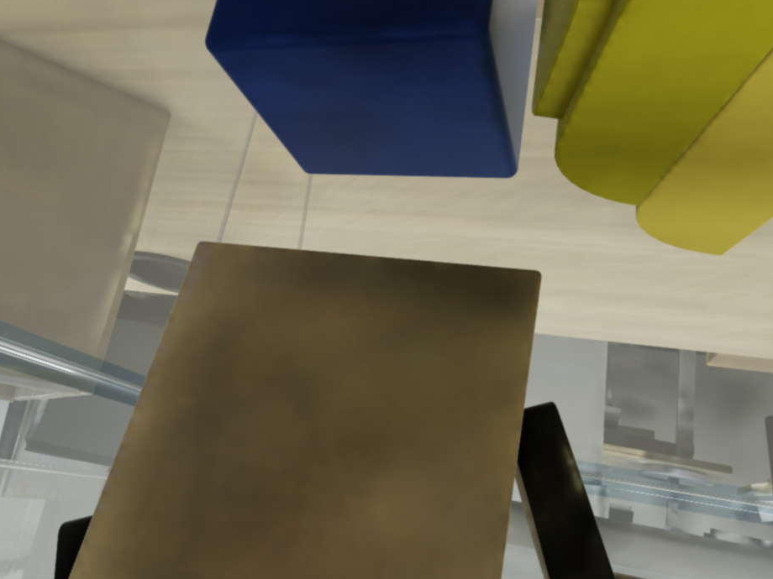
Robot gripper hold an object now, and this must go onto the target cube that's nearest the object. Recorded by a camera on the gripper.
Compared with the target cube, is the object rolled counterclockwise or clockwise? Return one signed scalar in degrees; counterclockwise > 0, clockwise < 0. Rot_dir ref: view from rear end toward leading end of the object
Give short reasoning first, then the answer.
Across its leading end, its midline runs from (242, 302) to (523, 343)
Matched to the target cube, that would run from (249, 311) to (524, 335)
So it's rolled about 9° clockwise
So: -9
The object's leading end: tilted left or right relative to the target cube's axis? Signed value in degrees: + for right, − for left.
2
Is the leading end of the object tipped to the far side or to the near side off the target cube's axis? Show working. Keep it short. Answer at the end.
If it were straight, the object would be seen about 77° from end-on
It's seen about 70° from end-on
Its rear end leans 77 - 70 = 7° to the near side, so its leading end points to the far side
So: far side
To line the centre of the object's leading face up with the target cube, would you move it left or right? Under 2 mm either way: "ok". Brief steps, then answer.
Leading end at (377, 322), target cube at (373, 120)
Gap along the axis ≈ 39.9 mm
Pushed straight on, it lands at (411, 126)
Its miss has a component of 38.0 px right
Scale that way ≈ 5.1 px/mm
Offset = 38.0 / 5.1 = 7.5 mm
So: left
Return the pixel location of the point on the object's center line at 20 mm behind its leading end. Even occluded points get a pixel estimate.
(354, 433)
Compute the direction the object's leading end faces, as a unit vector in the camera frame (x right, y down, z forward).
[0.20, -0.89, 0.42]
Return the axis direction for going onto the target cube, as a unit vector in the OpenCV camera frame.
[0.18, -0.93, 0.31]
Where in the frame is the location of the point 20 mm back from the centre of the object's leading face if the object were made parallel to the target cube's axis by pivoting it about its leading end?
(357, 436)
